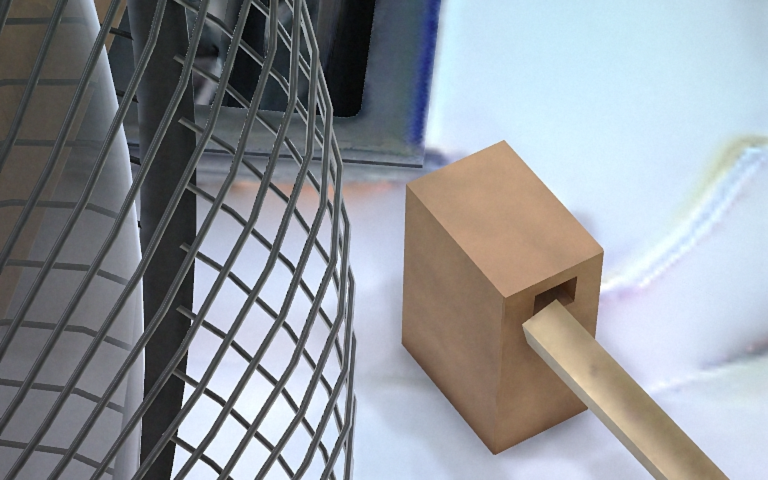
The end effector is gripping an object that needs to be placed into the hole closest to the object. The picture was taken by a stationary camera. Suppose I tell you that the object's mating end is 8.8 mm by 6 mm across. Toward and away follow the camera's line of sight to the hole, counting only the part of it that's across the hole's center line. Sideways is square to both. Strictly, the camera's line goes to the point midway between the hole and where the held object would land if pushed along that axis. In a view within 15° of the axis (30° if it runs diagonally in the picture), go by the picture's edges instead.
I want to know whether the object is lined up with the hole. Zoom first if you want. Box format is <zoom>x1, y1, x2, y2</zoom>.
<zoom>430, 260, 620, 450</zoom>
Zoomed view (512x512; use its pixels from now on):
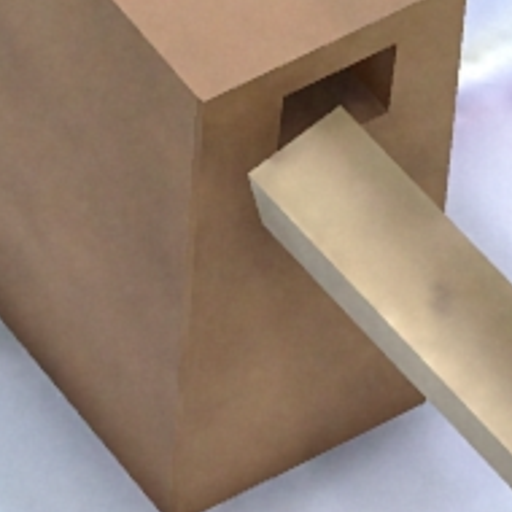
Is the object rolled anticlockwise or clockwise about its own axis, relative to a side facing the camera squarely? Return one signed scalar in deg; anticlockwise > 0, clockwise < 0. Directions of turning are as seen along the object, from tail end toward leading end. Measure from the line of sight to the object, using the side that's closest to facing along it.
-15
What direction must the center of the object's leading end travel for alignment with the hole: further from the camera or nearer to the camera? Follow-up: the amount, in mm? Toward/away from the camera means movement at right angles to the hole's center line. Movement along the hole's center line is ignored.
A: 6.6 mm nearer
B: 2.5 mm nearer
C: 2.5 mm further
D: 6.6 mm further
C
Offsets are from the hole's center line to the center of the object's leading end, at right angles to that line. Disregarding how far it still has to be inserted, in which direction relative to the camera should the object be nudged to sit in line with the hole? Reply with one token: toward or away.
away
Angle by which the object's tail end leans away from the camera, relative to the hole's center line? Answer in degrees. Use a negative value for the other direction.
-3
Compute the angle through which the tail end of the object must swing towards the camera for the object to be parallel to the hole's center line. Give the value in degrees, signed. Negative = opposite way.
-3
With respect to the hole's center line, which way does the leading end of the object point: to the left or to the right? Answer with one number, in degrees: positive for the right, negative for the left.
-2
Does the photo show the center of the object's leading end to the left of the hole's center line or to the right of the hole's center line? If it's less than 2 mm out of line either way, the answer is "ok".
Left
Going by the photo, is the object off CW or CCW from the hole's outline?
It's off 15° CCW.
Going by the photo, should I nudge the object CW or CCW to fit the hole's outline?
Nudge it 15° CW.
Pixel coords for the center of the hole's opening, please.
(336, 104)
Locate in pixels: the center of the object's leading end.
(299, 163)
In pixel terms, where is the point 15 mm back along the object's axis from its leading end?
(420, 289)
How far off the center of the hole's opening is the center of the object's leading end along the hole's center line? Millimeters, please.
3.2 mm
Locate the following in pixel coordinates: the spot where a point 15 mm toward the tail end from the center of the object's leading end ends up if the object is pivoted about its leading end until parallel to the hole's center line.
(418, 298)
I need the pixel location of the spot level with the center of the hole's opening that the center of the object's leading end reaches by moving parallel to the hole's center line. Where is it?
(274, 134)
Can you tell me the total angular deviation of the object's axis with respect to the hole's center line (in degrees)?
4
